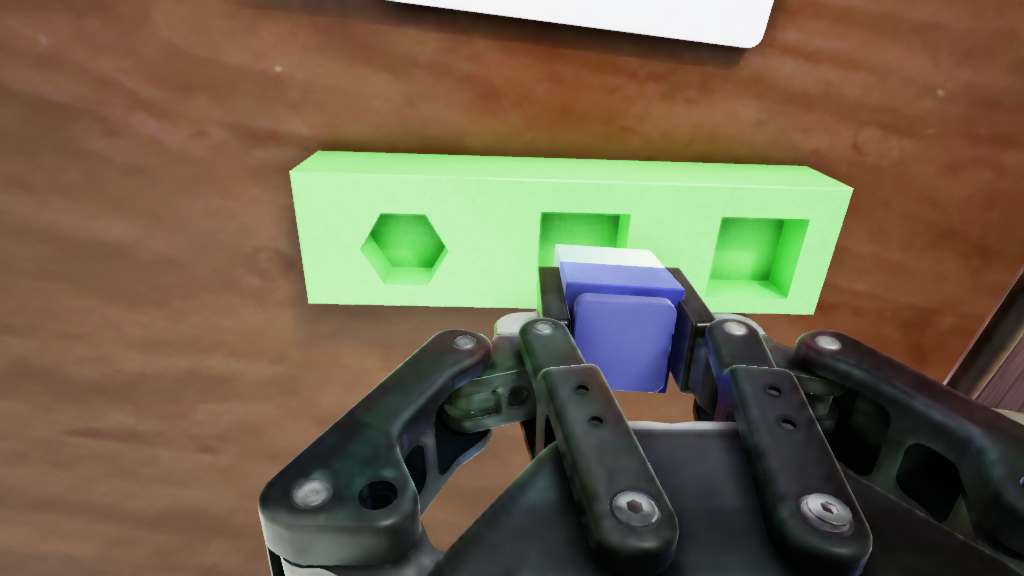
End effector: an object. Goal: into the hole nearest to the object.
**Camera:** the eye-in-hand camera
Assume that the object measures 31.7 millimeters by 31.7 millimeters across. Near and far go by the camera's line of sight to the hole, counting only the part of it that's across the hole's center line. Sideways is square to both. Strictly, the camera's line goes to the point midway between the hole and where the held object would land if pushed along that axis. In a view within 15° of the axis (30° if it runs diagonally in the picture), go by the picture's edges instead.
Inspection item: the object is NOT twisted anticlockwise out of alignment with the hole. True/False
True

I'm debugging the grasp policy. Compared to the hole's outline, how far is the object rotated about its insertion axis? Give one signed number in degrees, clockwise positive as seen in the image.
2°

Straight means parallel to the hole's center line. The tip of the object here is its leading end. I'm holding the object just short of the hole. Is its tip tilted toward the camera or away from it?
Away from the camera.

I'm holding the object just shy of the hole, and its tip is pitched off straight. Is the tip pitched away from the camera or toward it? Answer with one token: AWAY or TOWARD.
AWAY

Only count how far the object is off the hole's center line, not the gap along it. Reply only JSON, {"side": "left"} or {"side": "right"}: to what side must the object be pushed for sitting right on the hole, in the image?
{"side": "left"}
